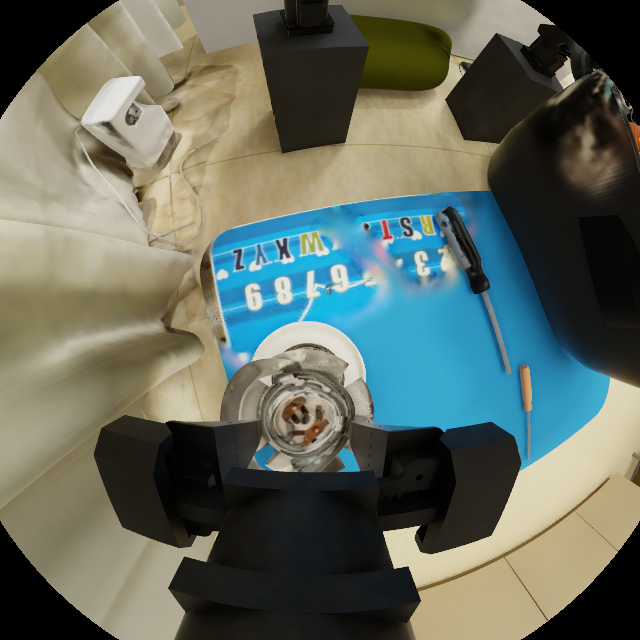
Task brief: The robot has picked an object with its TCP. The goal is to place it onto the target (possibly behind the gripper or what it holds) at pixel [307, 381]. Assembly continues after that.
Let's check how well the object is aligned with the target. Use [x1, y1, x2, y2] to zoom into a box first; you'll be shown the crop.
[110, 270, 400, 560]
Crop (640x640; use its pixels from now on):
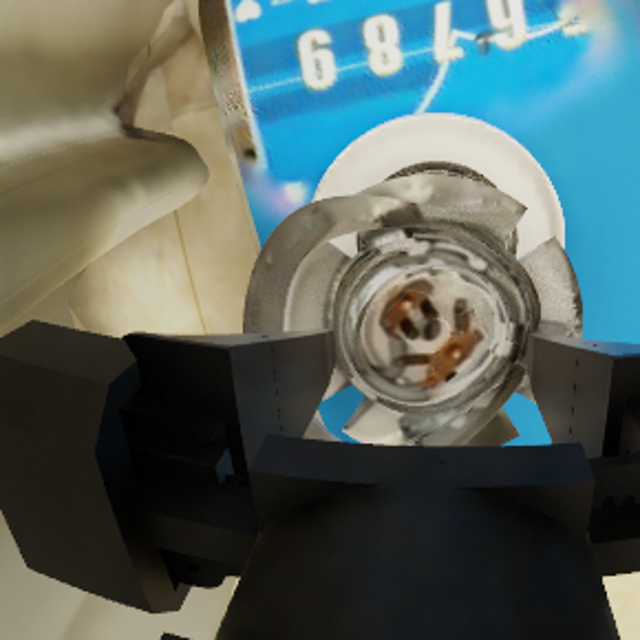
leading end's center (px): (431, 325)
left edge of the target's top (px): (305, 238)
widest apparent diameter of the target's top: 259 px
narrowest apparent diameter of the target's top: 242 px
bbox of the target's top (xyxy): [306, 115, 565, 358]
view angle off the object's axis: 15°
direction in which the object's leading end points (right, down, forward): [-0.03, 0.12, 0.99]
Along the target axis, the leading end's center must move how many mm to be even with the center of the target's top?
Can't tell exactly at this size: about 39 to 64 mm. A closer look would settle it.
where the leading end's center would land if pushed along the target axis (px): (434, 268)
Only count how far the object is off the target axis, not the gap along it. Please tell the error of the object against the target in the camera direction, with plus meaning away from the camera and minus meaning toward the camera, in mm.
+9.8 mm
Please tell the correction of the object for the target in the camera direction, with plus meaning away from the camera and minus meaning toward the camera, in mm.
-9.8 mm
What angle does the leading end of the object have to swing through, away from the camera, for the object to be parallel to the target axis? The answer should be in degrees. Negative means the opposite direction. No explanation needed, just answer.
-13
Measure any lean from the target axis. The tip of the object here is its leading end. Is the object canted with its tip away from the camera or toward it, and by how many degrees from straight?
Tip away from the camera, 13°
